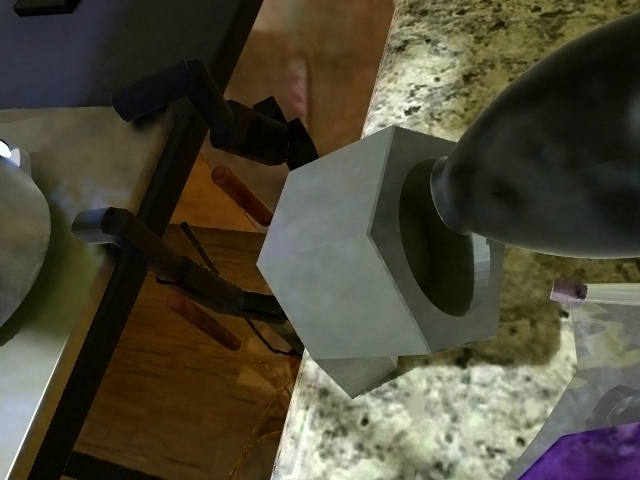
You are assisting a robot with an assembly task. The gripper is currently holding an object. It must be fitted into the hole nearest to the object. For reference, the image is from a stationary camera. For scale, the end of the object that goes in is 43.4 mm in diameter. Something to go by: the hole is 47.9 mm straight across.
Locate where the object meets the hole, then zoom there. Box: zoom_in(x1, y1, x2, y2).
zoom_in(250, 10, 640, 400)
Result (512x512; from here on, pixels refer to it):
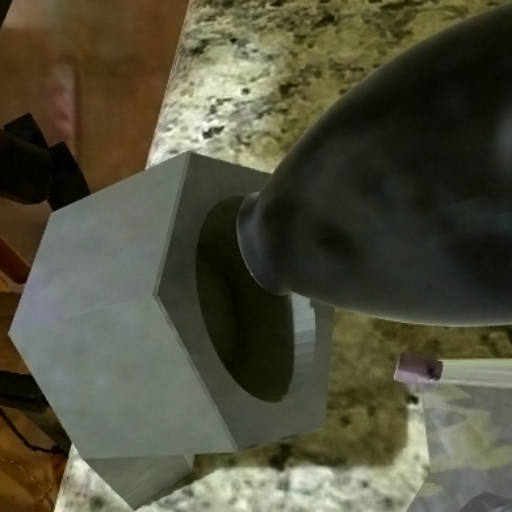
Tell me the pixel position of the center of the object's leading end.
x=265, y=244
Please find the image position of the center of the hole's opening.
x=261, y=296
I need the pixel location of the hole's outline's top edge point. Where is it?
x=233, y=195
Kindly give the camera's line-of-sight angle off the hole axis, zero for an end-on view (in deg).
59°
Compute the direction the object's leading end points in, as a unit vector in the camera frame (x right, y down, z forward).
[-0.68, 0.21, 0.71]
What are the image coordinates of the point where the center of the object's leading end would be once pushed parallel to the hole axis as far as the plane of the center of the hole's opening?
x=255, y=247
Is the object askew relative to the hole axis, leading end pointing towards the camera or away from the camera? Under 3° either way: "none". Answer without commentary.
none
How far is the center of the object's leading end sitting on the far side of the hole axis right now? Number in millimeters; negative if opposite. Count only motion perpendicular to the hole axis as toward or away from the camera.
3
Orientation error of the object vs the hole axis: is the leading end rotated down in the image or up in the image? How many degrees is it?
Down, 1°
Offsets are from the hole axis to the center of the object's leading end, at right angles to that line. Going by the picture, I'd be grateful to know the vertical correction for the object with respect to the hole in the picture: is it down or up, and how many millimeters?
Down, 11 mm
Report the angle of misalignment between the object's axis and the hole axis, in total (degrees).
1°
